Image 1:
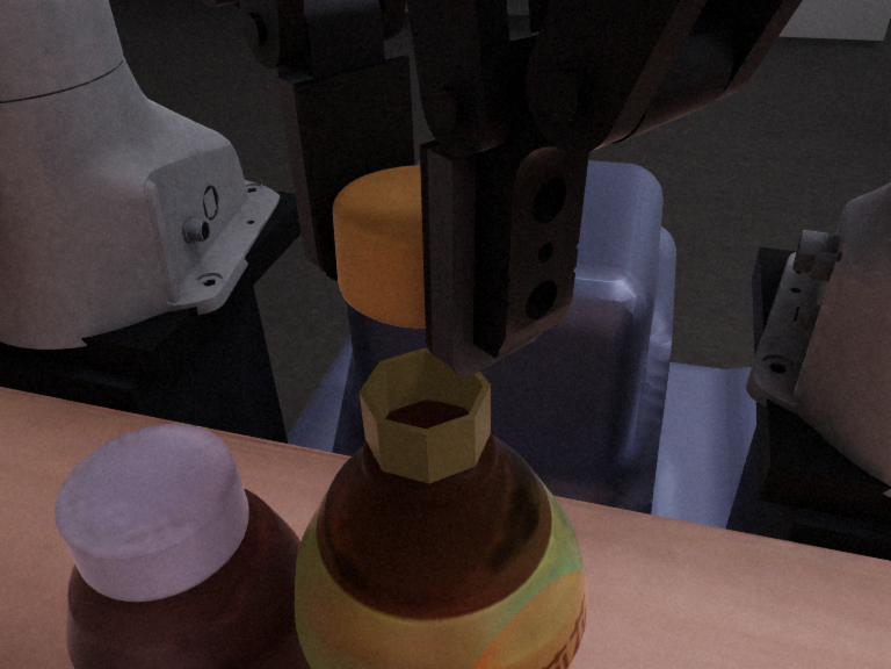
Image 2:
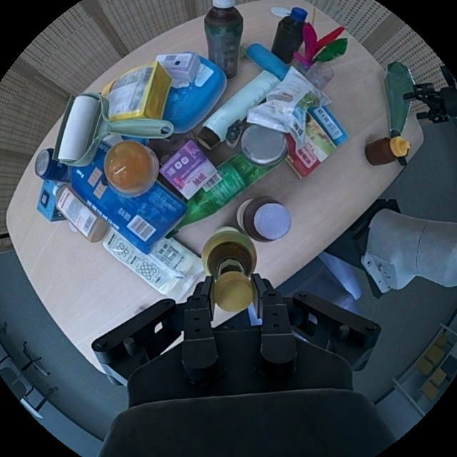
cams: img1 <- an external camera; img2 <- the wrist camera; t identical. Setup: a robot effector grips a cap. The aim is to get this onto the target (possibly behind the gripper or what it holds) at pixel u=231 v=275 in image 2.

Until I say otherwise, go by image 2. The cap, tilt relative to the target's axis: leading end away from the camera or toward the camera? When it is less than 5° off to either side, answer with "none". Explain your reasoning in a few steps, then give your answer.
If it were straight, the cap would be seen about 25° from end-on
It's seen about 28° from end-on
Its back end leans 28 - 25 = 3° away from the camera, so its leading end points toward the camera
=> none
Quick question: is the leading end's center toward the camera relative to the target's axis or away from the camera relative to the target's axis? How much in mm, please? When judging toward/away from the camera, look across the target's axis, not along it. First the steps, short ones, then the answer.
Image 2: leading end at (232, 287), target at (231, 275)
Image 1: leading end at (425, 282), target at (425, 388)
Let g be the gap along the axis, d the offset away from image 2's camera, and s the offset to the right in image 2
s ≈ 0.3 mm
In image 2 it looks 10.3 mm out along the axis: 0.36 g + 0.93 d = 10.3
In image 1 it looks 18.7 mm out along the axis: 0.76 g + 0.41 d + 0.51 s = 18.7
Solving: g = 23.3 mm, d = 2.1 mm
=> Away, 2.1 mm
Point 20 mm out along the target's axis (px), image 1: (419, 303)
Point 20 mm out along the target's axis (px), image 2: (232, 283)
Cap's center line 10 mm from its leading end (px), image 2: (233, 293)
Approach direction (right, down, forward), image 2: [-0.02, -0.11, 0.99]
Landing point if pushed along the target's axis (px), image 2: (231, 277)
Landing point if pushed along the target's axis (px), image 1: (431, 382)
